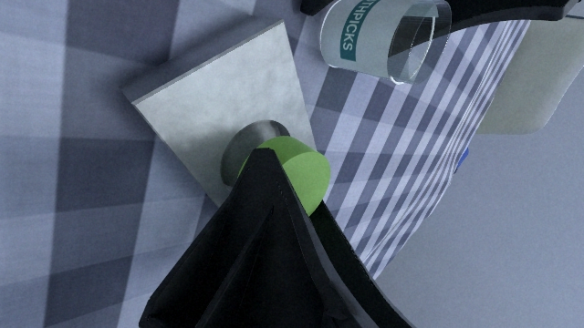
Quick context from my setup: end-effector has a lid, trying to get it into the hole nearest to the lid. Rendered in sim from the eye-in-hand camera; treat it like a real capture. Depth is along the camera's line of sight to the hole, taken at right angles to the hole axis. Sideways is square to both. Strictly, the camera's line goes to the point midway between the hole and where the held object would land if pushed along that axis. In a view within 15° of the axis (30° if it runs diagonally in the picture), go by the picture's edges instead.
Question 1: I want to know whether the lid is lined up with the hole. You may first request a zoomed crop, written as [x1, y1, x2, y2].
[190, 80, 340, 230]
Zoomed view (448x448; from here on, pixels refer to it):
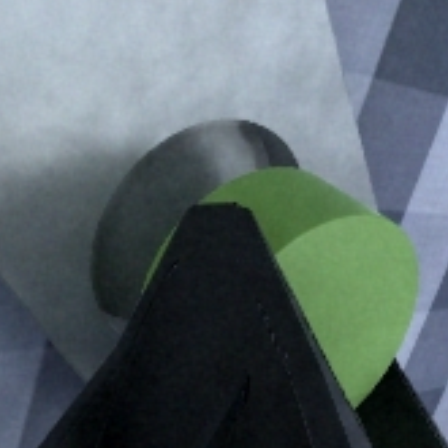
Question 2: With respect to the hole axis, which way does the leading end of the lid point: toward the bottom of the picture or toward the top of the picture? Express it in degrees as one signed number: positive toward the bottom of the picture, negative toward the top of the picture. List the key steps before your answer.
Leading end at (251, 284)
20 mm back along its center line: (315, 337)
If it were straight, that would be at (317, 336)
The difference has a component of 2.1 px toward the bottom of the picture
At about 5.61 px/mm, that's 2.1 / 5.61 = 0.4 mm
Its back end leans asin(0.4 / 20) = 1° that way, so its leading end points toward the top of the picture
So: -1
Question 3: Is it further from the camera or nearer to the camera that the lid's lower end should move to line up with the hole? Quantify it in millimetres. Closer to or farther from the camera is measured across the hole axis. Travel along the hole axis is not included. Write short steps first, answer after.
Leading end at (251, 284), hole at (208, 240)
Gap along the axis ≈ 18.4 mm
Pushed straight in, it lands at (201, 244)
Its miss has a component of 2.9 px nearer to the camera
Scale that way ≈ 3.44 px/mm
Offset = 2.9 / 3.44 = 0.8 mm
So: 0.8 mm further
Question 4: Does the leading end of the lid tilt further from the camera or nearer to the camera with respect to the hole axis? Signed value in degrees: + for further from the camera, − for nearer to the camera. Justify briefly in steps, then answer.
If it were straight, the lid would be seen about 48° from end-on
It's seen about 48° from end-on
Its back end leans 48 - 48 = 0°
So: 0
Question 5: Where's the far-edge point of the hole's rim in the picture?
(272, 290)
